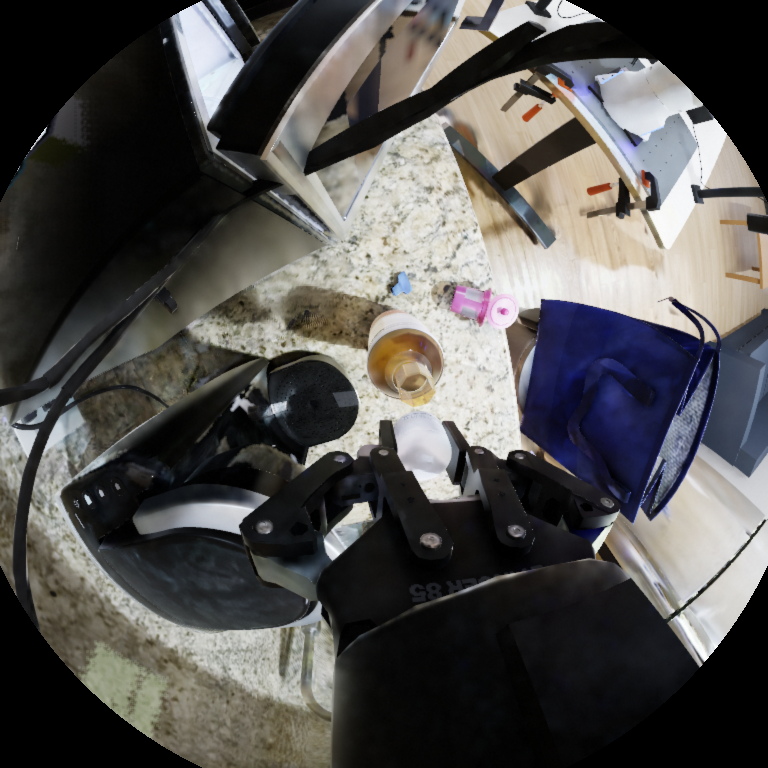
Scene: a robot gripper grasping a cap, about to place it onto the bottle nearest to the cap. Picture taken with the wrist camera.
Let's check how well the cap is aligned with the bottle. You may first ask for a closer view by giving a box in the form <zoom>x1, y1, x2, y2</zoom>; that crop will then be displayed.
<zoom>330, 340, 500, 510</zoom>
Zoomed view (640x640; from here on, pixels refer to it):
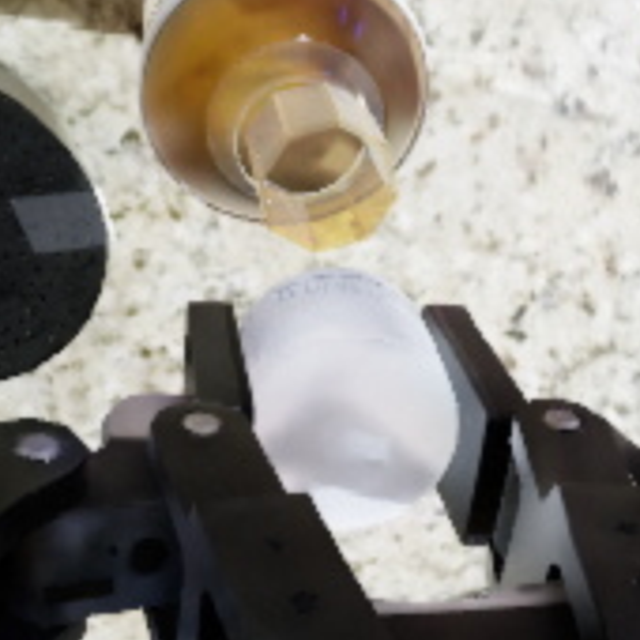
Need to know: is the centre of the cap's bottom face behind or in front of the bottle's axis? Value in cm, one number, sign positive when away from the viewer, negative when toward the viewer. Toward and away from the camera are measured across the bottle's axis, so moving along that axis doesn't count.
1.2
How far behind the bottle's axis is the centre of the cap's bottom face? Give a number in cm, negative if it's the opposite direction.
1.2
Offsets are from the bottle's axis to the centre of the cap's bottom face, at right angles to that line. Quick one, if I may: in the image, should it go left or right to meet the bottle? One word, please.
right
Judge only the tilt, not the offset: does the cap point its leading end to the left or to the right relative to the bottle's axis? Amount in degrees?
Right, 1 deg
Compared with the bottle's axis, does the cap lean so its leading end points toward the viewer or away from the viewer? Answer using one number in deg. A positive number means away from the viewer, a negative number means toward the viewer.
6
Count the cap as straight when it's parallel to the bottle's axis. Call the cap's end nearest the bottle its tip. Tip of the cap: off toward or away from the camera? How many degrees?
Away, 6°
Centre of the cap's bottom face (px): (331, 361)
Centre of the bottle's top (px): (327, 187)
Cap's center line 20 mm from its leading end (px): (343, 424)
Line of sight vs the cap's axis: 26 deg
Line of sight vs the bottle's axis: 23 deg
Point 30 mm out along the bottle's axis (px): (354, 262)
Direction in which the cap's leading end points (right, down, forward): [0.02, -0.26, 0.96]
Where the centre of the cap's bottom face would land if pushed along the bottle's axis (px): (305, 261)
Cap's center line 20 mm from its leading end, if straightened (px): (350, 435)
